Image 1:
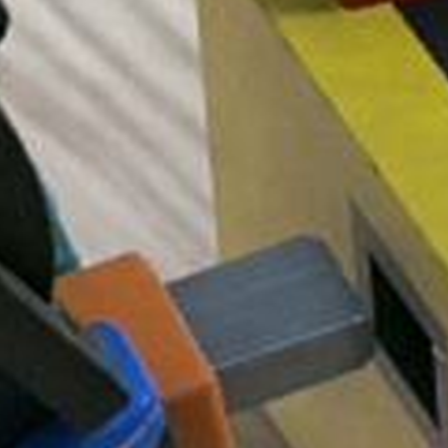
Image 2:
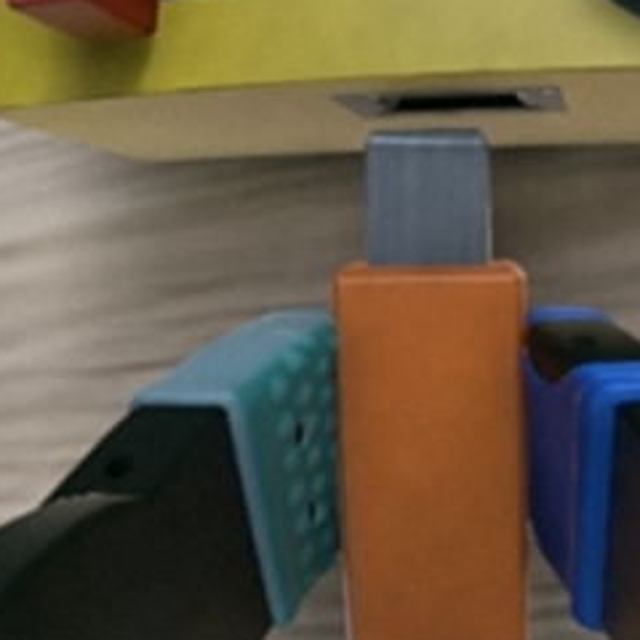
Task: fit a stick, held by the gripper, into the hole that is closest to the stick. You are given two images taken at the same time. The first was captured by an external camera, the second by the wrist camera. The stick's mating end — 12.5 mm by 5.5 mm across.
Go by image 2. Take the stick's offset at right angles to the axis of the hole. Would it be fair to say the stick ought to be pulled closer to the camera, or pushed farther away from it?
pushed
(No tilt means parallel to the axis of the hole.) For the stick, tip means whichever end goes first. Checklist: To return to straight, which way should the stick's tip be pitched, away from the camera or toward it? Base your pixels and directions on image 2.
The tip should be pitched 7° away from the camera.
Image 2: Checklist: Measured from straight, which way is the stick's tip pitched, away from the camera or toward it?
The tip is pitched 7° toward the camera.
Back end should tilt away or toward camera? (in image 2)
toward
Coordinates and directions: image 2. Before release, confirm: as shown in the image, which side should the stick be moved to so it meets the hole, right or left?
Right
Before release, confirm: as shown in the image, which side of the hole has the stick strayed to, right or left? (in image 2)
Left
